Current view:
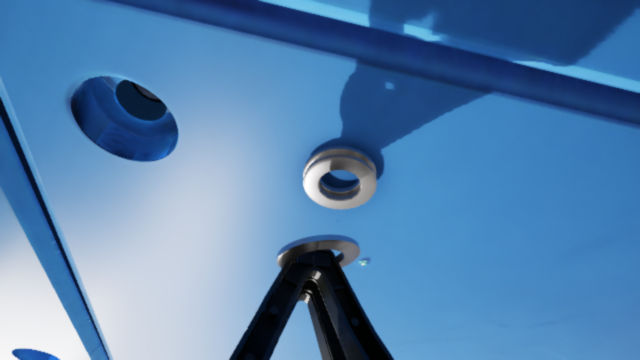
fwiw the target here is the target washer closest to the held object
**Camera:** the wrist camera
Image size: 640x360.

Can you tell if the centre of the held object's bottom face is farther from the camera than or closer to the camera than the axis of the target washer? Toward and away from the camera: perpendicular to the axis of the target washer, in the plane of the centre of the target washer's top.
farther
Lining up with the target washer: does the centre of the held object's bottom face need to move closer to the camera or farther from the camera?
closer
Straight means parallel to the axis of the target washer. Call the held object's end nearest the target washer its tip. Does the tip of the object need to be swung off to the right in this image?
Yes.
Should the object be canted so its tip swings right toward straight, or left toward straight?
Right
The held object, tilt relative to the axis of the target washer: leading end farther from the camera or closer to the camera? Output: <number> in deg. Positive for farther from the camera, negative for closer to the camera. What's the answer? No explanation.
-13
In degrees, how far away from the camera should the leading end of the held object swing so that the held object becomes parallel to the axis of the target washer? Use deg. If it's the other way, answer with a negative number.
13
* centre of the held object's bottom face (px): [318, 252]
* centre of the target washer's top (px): [339, 186]
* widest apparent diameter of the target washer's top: 73 px
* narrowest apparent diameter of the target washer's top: 52 px
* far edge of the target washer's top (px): [337, 210]
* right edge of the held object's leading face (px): [359, 247]
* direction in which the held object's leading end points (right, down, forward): [-0.13, -0.84, 0.53]
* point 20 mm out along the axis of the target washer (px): [338, 224]
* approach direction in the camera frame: [0.06, -0.70, 0.71]
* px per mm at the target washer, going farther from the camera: 1.7
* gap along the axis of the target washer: 0.0307 m
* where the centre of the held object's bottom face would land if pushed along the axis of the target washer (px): [323, 191]
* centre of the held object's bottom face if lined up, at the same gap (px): [337, 247]
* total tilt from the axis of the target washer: 17°
